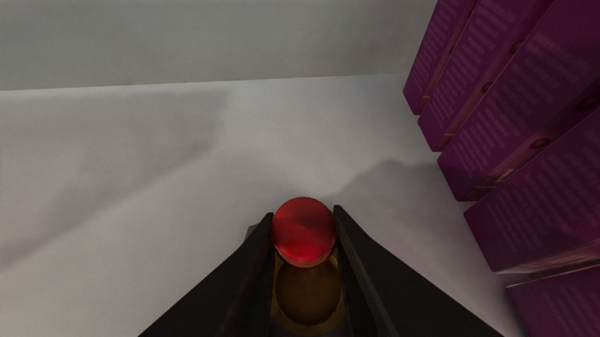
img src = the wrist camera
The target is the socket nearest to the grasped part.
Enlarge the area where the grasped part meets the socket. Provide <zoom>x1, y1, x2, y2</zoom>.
<zoom>200, 87, 450, 337</zoom>
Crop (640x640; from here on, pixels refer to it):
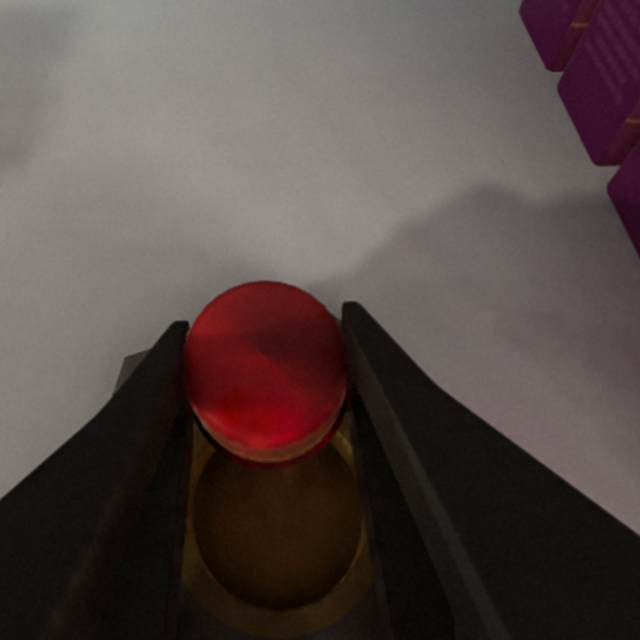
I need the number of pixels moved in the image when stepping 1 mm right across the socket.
5.1
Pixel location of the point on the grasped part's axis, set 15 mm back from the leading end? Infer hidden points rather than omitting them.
(266, 365)
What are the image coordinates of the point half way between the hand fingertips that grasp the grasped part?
(265, 333)
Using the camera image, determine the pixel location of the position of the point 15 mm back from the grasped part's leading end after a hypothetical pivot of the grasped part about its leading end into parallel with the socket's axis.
(267, 355)
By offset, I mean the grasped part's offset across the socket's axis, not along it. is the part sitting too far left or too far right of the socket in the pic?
too far left
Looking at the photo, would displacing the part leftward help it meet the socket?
No
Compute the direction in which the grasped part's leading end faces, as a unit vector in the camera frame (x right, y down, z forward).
[0.04, 0.49, 0.87]
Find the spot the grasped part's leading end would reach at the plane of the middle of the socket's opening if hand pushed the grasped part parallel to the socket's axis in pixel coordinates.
(269, 394)
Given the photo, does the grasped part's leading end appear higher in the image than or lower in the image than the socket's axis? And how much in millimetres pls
20.1 mm higher
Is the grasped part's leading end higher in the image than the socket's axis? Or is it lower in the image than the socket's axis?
Higher
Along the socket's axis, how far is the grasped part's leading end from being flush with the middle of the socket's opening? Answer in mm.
Unclear when looking along the axis: roughly 4 to 17 mm. A side view would settle it.
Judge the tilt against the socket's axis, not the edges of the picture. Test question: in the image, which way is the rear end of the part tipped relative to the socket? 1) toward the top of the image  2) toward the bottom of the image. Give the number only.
2
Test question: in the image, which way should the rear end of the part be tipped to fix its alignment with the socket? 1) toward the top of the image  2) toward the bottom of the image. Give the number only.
1
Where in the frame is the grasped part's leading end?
(268, 383)
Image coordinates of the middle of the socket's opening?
(276, 497)
